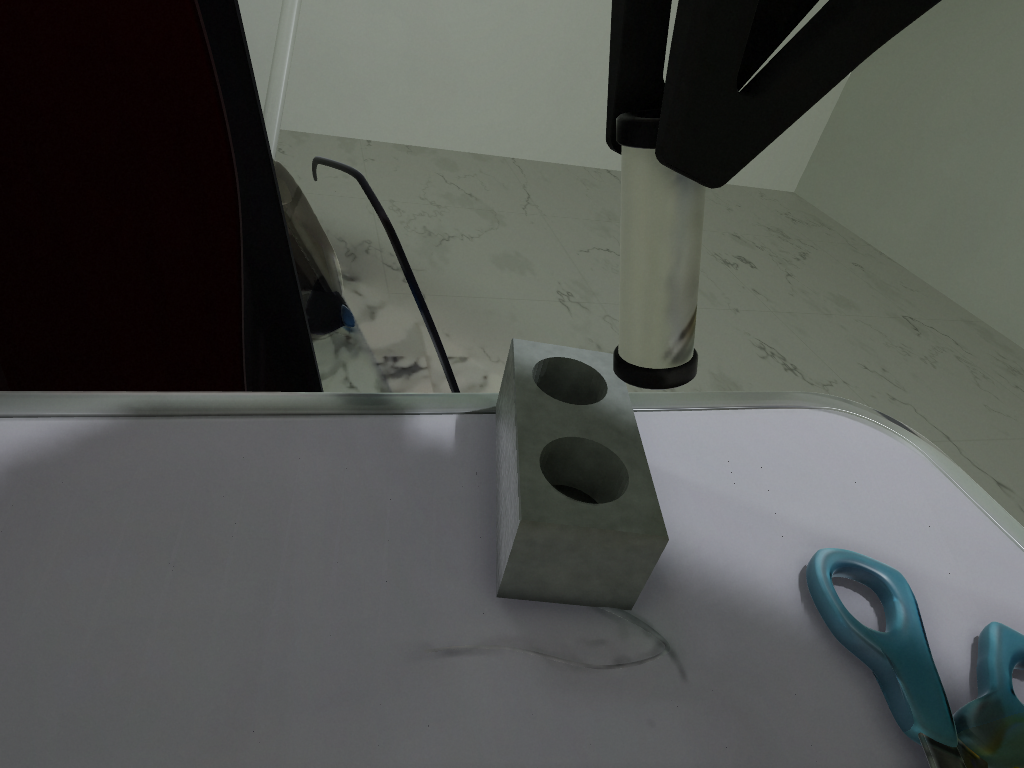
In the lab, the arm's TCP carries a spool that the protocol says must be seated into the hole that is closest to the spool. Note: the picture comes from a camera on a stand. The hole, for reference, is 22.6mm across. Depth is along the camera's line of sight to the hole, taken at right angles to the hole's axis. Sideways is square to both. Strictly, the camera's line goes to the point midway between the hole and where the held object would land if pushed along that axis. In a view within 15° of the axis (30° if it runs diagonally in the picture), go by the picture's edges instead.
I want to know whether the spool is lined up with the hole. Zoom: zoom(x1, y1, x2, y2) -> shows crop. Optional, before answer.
zoom(390, 130, 890, 630)
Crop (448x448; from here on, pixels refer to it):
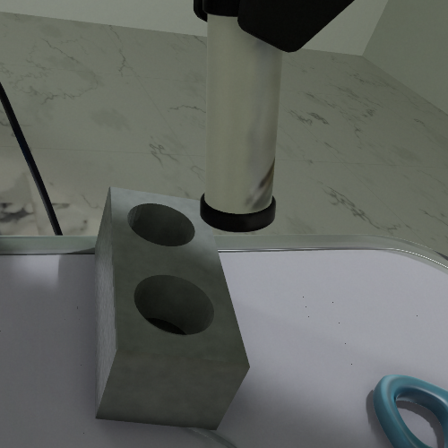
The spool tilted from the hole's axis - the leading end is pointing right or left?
Right
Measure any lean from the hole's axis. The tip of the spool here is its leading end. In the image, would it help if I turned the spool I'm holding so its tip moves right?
No
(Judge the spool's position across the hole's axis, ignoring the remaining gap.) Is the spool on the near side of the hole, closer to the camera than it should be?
No
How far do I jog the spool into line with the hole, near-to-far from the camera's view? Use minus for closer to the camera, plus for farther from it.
-9 mm
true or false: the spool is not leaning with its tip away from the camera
true
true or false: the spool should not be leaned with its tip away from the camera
false
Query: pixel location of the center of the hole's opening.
[174, 303]
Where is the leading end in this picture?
[236, 215]
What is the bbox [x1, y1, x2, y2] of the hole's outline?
[133, 274, 214, 334]
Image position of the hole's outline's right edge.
[213, 319]
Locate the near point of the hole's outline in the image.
[162, 330]
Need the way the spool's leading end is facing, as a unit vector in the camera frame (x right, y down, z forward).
[0.06, 0.87, 0.49]
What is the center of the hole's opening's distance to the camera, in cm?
15.6 cm
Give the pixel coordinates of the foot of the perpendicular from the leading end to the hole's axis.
[204, 222]
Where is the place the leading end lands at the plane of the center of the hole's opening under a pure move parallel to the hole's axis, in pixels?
[204, 293]
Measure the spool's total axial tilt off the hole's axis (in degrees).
17 degrees
